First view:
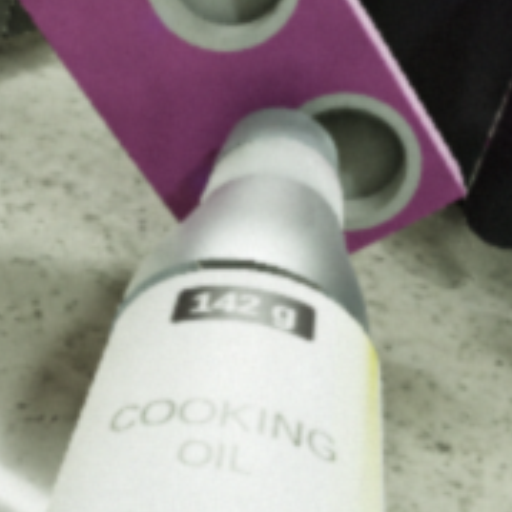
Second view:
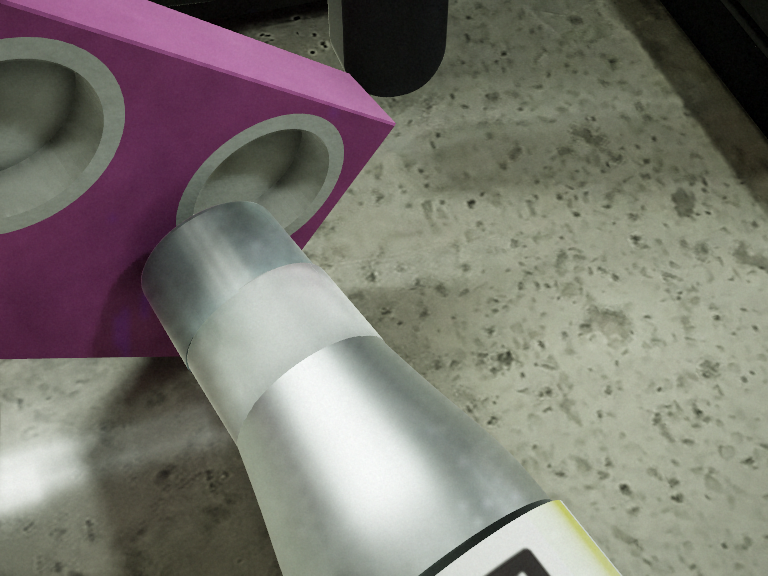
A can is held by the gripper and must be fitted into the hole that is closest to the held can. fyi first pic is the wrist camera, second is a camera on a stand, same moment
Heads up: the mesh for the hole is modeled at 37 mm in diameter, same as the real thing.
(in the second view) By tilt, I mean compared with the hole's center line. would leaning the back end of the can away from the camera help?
no
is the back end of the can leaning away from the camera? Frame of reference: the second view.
yes
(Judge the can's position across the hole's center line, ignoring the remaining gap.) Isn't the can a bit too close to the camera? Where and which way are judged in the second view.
Yes
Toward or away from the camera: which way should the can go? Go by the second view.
Away from the camera
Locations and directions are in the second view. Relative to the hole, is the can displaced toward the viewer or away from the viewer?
Toward the viewer
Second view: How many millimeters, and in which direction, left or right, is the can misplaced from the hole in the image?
18.8 mm, left
